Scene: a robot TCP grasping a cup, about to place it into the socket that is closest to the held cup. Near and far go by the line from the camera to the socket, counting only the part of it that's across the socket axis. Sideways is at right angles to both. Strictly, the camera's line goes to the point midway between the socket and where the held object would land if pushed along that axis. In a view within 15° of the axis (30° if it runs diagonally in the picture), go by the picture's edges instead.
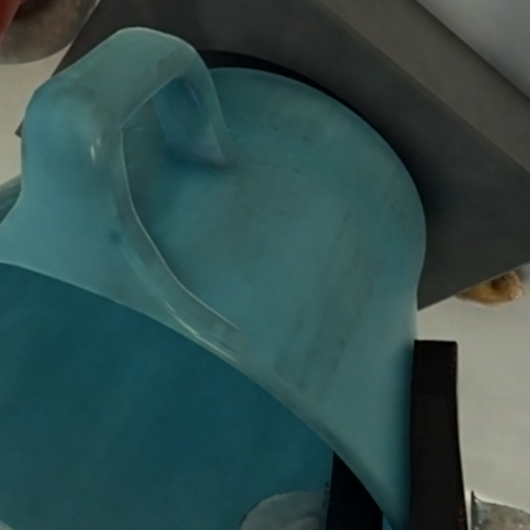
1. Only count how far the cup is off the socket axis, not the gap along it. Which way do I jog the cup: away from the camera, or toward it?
away

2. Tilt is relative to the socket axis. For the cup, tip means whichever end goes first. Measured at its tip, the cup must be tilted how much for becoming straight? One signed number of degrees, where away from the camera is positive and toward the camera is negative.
-5°

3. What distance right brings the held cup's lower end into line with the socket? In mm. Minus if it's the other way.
-5

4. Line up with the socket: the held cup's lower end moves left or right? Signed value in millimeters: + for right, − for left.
-5

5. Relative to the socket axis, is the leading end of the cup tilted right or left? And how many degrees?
2° right

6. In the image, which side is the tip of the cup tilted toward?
Right
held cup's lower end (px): (277, 191)
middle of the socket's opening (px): (262, 177)
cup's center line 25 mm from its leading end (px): (226, 278)
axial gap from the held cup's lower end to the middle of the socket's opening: 4 mm
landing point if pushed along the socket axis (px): (285, 177)
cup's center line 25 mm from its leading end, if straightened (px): (227, 286)
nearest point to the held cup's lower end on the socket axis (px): (254, 191)
